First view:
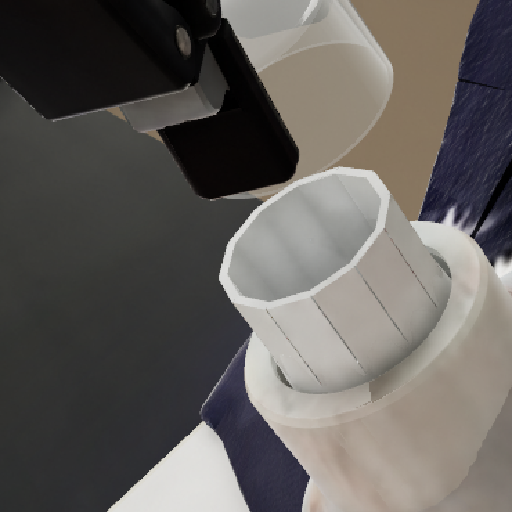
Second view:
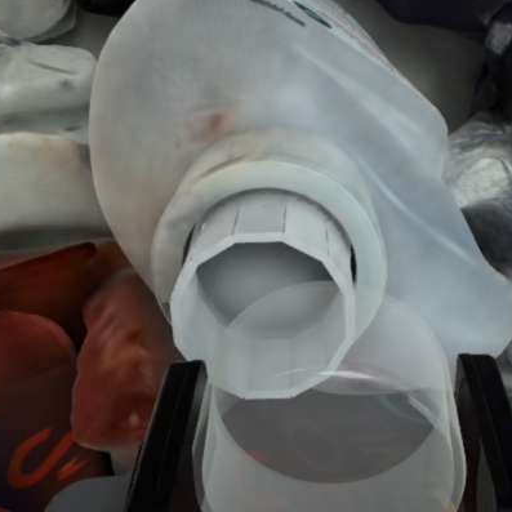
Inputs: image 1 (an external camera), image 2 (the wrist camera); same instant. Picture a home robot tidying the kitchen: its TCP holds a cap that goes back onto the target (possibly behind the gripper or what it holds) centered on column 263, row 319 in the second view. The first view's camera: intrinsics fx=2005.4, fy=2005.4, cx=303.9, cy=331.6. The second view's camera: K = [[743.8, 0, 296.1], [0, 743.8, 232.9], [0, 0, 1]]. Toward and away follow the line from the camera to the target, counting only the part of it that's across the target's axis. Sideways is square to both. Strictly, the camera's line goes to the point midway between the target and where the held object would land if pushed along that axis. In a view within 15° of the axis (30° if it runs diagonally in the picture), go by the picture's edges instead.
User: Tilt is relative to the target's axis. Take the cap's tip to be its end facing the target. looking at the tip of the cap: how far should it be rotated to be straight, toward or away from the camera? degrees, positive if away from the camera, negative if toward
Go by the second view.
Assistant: +2°
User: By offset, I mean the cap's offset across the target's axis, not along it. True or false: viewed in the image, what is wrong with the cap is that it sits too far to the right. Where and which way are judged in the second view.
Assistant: True
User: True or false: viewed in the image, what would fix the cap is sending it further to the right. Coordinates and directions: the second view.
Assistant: False
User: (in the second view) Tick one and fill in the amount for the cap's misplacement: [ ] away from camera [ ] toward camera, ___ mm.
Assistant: Away from camera, 4.6 mm
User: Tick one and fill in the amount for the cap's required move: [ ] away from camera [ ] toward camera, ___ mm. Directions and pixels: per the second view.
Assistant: Toward camera, 4.6 mm
